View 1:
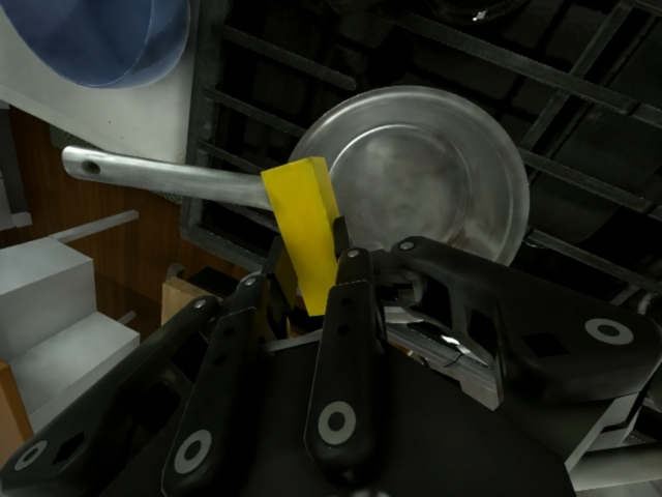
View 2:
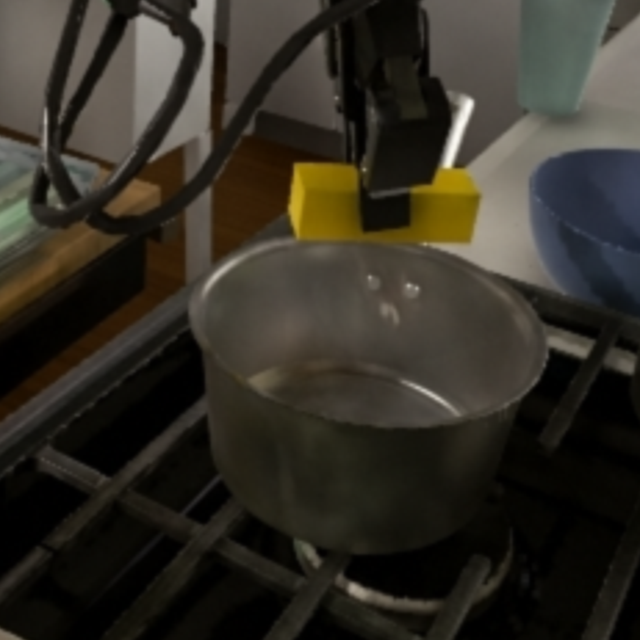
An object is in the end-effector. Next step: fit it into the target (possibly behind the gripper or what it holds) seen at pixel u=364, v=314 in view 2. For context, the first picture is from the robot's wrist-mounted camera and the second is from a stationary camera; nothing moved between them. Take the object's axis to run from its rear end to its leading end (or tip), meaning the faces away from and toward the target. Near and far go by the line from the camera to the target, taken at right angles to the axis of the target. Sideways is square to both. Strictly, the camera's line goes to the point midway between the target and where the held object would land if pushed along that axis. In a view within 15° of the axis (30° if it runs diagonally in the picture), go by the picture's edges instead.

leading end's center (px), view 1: [322, 231]
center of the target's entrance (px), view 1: [387, 226]
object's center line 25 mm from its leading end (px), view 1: [310, 245]
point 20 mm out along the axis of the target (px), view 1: [385, 236]
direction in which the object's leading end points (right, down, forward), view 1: [0.21, -0.34, 0.92]
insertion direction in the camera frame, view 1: [0.24, -0.38, 0.89]
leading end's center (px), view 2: [378, 227]
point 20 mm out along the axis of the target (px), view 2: [369, 275]
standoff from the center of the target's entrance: 25 mm
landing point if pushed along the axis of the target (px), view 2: [372, 273]
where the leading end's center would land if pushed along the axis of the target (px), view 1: [332, 220]
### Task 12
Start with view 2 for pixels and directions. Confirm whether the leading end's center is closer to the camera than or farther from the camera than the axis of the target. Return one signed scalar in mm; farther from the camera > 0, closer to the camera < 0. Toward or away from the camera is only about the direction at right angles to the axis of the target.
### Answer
37
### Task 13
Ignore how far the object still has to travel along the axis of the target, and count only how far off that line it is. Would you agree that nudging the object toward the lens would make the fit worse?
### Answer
No
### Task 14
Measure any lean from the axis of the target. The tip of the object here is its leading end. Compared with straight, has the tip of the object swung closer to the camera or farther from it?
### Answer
farther
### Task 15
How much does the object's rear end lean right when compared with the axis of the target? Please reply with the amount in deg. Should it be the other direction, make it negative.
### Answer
3
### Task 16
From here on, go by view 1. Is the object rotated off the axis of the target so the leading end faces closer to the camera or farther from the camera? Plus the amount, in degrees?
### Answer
farther, 3°
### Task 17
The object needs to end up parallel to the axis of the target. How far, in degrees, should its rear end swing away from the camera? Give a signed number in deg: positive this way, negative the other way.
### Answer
3
